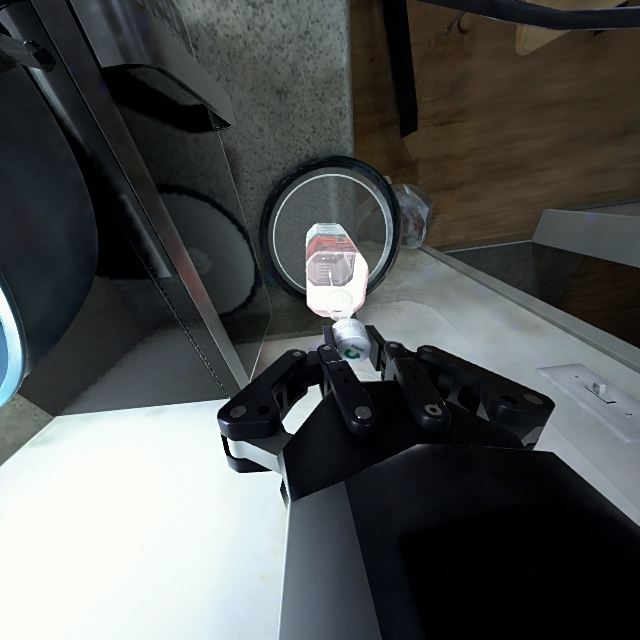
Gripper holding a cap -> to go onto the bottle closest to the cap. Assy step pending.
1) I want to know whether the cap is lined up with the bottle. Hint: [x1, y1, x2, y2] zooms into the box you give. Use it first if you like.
[300, 270, 400, 370]
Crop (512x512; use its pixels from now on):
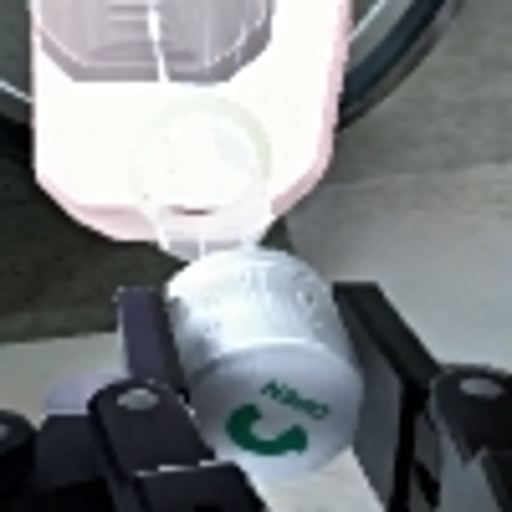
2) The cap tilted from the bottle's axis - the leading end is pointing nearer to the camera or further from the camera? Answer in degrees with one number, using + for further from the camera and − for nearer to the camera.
-1
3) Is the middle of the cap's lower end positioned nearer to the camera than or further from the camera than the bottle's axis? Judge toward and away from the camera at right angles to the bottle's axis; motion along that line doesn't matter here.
Nearer
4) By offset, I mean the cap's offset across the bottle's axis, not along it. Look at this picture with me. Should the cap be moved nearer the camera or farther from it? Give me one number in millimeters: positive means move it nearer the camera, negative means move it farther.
-2.1 mm
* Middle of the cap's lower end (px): [239, 323]
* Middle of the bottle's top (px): [212, 216]
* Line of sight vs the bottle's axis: 32°
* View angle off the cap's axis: 39°
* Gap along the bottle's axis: 0.0383 m
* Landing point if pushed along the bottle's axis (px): [212, 206]
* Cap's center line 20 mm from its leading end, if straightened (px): [258, 403]
